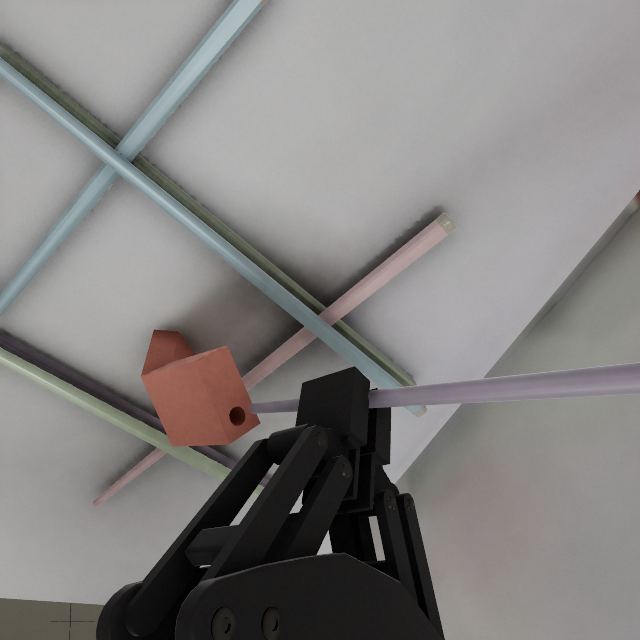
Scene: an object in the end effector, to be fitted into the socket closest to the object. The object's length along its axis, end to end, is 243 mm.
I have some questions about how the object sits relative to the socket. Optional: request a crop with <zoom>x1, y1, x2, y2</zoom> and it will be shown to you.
<zoom>190, 370, 290, 470</zoom>
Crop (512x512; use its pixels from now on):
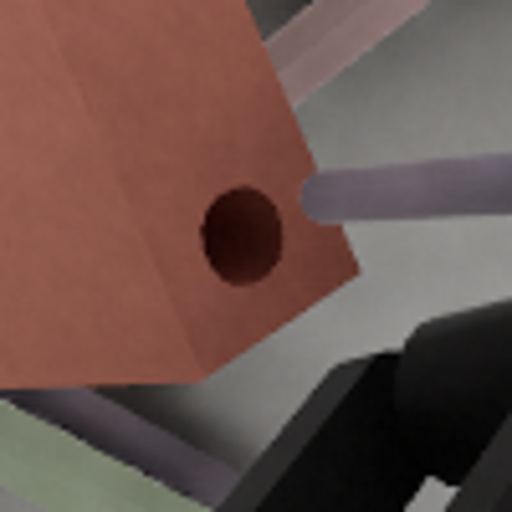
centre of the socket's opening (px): [243, 235]
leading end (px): [311, 197]
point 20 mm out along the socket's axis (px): [422, 216]
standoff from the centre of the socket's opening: 8 mm
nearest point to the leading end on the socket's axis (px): [313, 228]
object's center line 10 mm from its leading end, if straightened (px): [403, 186]
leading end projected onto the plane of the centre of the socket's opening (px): [241, 206]
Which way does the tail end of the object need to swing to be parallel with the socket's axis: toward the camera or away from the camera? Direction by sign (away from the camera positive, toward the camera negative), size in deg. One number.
-6
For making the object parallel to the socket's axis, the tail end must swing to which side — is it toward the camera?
yes
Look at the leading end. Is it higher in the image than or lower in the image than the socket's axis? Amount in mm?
higher, 2 mm
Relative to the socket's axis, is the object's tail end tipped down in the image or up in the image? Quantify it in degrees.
down, 2°
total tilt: 7°
